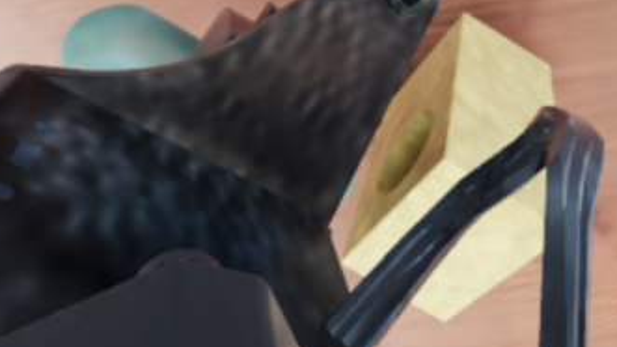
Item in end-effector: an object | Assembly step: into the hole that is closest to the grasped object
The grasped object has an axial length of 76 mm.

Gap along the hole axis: 8.7 mm
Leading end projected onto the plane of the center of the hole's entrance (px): (375, 207)
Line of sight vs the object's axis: 67 deg
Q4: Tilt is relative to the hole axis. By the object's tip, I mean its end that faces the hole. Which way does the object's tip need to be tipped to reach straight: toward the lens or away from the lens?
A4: Toward the lens, by 10°.
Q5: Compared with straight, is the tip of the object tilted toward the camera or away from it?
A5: The tip is tilted 10° away from the camera.
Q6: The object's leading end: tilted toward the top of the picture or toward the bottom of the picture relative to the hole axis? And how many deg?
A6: Down, 1 deg
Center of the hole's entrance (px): (404, 152)
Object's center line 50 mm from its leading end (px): (176, 87)
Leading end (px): (346, 190)
